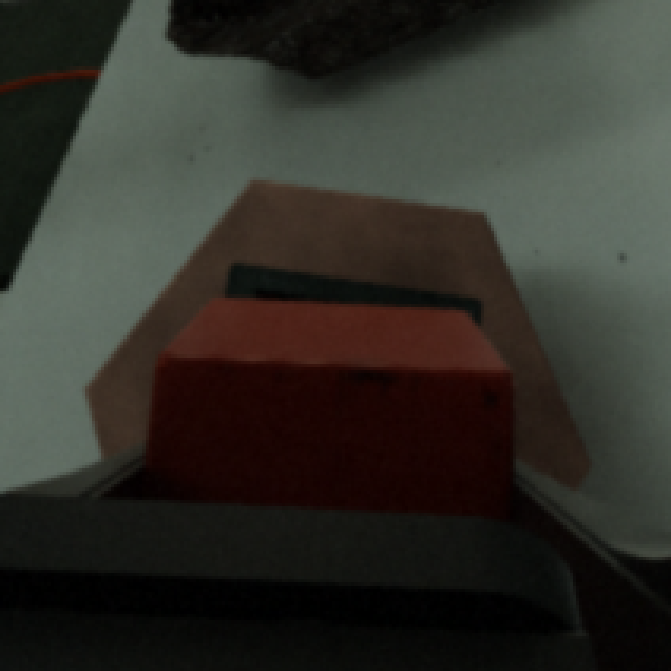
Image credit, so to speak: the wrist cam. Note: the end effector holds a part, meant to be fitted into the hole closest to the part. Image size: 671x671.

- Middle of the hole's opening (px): [337, 427]
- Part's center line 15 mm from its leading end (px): [329, 478]
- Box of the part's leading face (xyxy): [181, 295, 468, 615]
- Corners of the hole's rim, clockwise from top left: [247, 287], [460, 319], [436, 581], [201, 546]
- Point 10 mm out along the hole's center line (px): [336, 436]
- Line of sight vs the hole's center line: 10 degrees
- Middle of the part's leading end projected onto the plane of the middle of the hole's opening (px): [333, 414]
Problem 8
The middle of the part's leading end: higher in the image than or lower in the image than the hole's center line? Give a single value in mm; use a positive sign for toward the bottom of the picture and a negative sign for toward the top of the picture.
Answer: -2.4
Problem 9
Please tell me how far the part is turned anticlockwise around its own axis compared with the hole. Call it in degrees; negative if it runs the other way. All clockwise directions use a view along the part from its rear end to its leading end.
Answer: 5
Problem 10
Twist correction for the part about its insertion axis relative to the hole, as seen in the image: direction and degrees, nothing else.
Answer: clockwise 5°
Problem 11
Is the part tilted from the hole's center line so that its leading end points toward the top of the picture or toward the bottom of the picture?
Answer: Up
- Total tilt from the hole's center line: 6 degrees
